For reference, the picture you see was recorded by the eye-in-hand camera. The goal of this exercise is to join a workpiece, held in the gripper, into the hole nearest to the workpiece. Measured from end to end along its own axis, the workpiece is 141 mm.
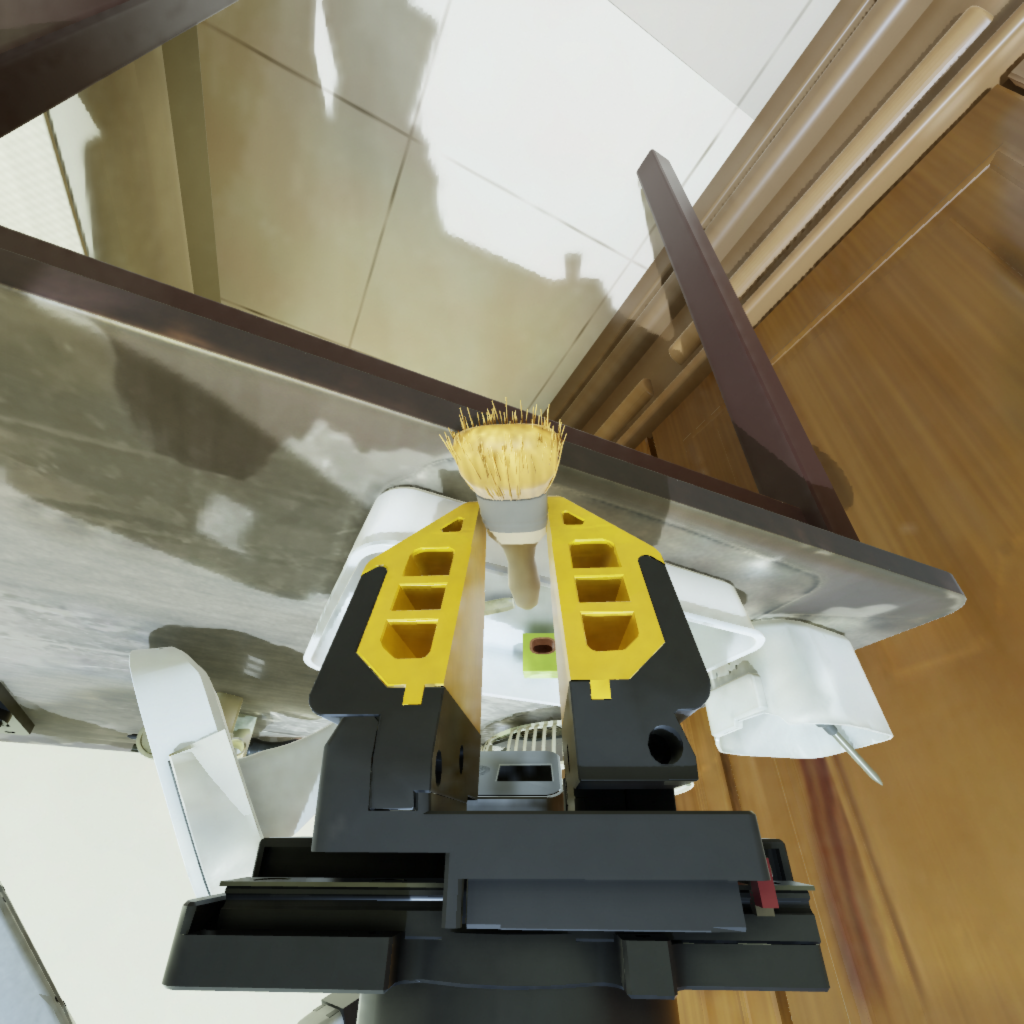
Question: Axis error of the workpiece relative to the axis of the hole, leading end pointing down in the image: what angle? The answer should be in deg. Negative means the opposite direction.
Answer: +1
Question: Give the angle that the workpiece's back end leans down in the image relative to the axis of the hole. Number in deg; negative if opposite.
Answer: -1
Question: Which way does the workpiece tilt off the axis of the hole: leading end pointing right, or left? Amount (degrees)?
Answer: 1° right
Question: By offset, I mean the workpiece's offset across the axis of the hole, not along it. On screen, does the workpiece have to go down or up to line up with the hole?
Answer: Up
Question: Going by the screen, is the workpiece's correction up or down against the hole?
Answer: The correction is up on the screen.
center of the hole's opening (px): (542, 645)
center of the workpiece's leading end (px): (527, 605)
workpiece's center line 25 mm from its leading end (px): (525, 589)
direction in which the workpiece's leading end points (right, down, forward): [0.06, 0.43, 0.90]
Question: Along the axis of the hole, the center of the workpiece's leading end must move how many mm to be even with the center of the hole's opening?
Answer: Hard to tell from nearly end-on: about 108 to 145 mm. A side view would help.
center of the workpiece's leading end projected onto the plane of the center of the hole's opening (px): (531, 652)
